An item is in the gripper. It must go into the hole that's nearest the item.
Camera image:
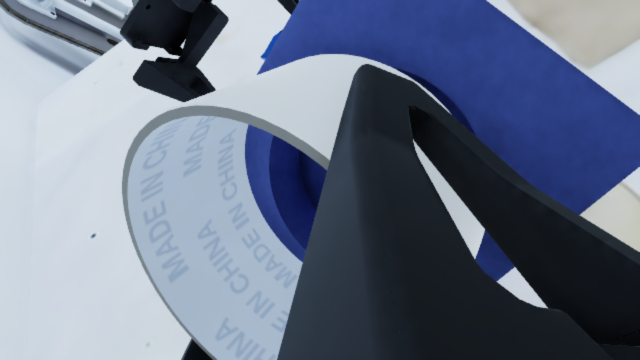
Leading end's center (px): (344, 191)
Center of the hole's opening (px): (365, 180)
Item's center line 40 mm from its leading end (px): (264, 270)
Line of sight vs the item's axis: 40°
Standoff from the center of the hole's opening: 29.5 mm
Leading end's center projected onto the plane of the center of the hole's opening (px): (373, 169)
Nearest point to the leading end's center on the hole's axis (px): (335, 204)
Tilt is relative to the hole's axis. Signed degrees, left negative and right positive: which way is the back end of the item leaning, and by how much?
-7°
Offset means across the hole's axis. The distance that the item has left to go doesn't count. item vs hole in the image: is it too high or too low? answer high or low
high
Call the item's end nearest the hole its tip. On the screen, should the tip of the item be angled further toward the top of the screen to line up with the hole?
No
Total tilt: 14°
